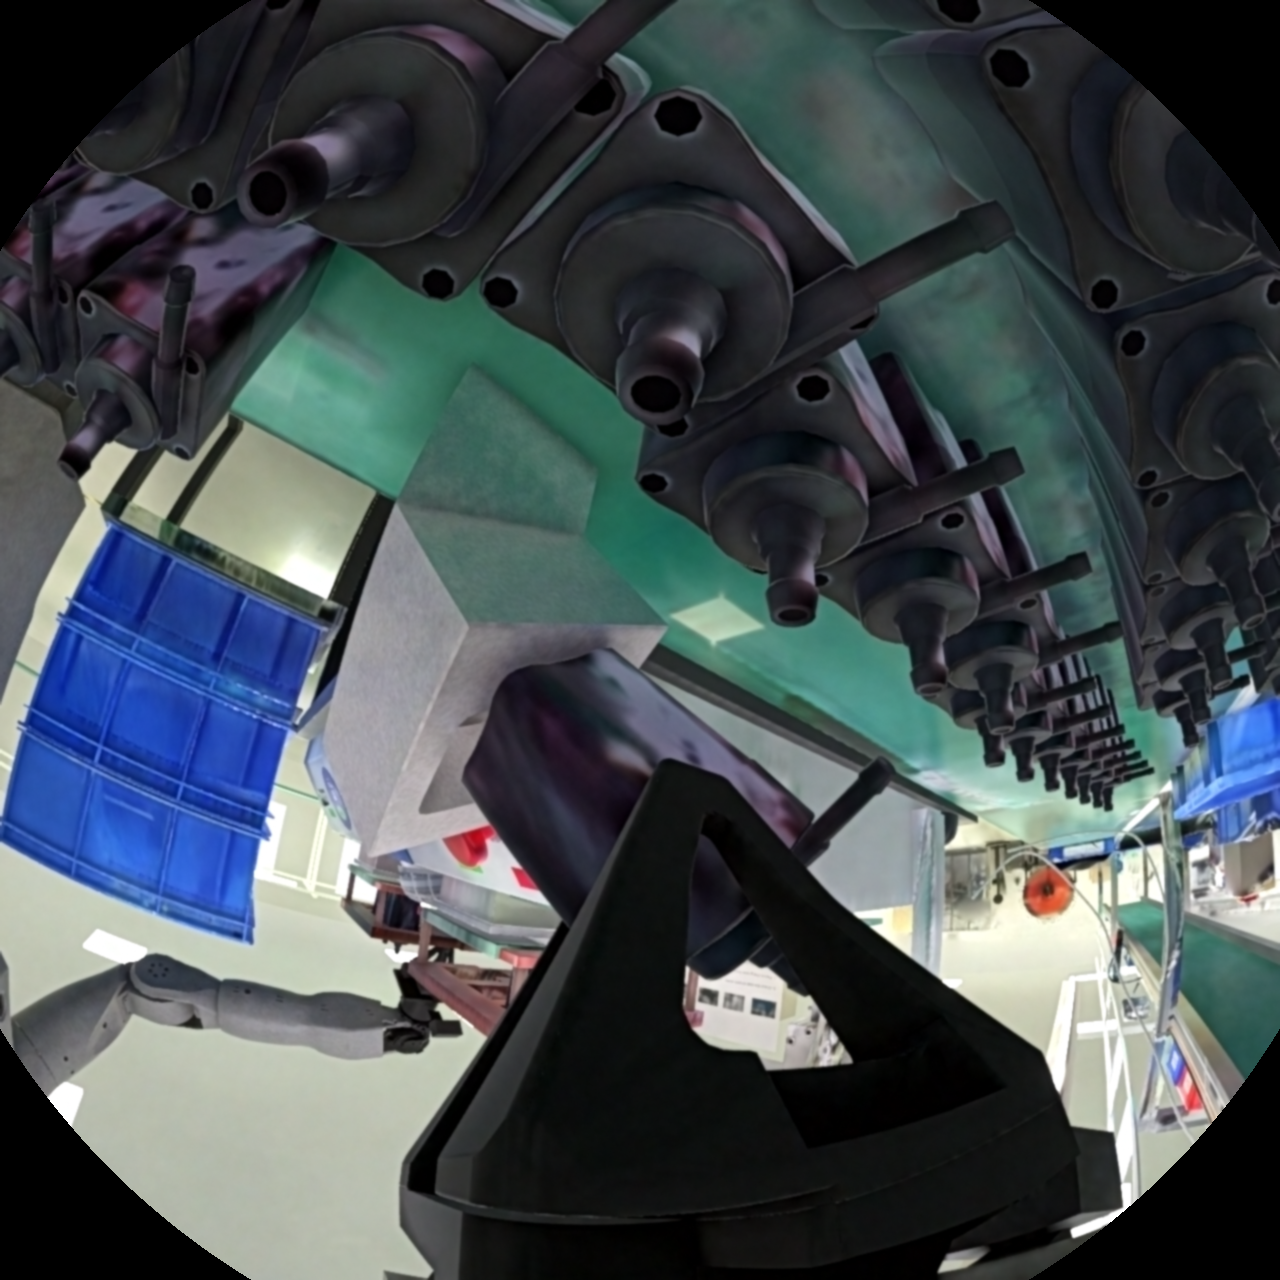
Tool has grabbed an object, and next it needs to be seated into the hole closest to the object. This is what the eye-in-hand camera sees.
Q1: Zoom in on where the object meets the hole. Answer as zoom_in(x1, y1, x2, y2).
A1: zoom_in(310, 400, 990, 1080)
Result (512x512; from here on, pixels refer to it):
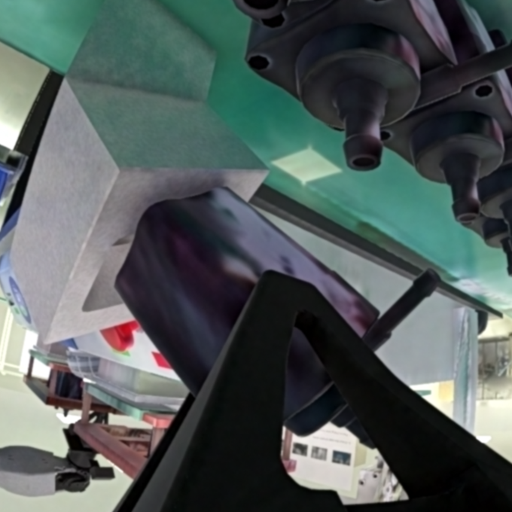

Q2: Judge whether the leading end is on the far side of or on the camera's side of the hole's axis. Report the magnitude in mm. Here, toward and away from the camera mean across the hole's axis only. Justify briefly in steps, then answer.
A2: Leading end at (170, 236), hole at (145, 269)
Gap along the axis ≈ 4.0 mm
Pushed straight in, it lands at (164, 227)
Its miss has a component of 25.2 px towards the camera
Scale that way ≈ 1.3 px/mm
Offset = 25.2 / 1.3 = 19.4 mm
=> 19.4 mm to the camera's side

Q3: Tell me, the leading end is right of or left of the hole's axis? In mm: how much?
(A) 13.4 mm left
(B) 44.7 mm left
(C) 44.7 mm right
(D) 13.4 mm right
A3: D

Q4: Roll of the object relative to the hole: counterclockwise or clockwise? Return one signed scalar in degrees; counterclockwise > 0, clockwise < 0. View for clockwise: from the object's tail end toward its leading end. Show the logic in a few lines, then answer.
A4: Across its leading end, its midline runs from (152, 274) to (193, 191)
Matched to the hole, that would run from (149, 275) to (196, 190)
So it's rolled about 3° counterclockwise
=> 3

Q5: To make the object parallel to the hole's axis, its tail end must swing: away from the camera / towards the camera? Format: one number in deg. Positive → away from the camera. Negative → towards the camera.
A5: -2

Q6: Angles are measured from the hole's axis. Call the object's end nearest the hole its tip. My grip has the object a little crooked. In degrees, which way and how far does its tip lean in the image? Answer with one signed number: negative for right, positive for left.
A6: 7°

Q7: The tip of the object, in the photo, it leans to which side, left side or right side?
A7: left
